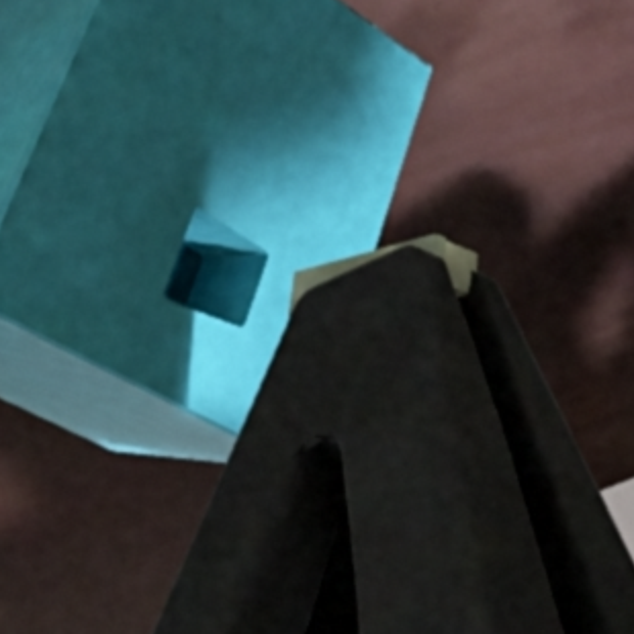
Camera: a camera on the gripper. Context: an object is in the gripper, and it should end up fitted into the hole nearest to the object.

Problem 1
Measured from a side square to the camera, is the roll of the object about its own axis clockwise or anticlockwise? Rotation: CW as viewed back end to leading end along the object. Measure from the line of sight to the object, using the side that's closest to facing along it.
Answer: clockwise
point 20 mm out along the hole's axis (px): (360, 267)
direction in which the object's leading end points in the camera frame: [-0.67, 0.30, 0.68]
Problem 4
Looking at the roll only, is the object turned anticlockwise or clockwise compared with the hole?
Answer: anticlockwise
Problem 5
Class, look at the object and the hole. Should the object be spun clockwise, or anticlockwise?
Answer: clockwise
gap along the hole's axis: 16.9 mm
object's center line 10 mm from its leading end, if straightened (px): (392, 301)
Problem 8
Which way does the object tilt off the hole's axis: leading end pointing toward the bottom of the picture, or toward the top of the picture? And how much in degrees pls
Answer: 8 degrees down
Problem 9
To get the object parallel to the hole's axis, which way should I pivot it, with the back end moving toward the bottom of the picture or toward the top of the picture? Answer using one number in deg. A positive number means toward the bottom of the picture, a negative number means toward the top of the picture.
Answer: 8
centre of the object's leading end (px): (312, 302)
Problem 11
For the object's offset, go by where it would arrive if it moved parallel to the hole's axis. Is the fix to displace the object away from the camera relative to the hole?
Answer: Yes
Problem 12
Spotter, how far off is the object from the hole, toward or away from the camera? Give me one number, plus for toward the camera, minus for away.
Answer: +2.8 mm
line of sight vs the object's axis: 40 degrees
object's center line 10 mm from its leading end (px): (390, 283)
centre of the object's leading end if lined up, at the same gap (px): (336, 268)
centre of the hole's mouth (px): (218, 272)
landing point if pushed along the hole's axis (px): (194, 303)
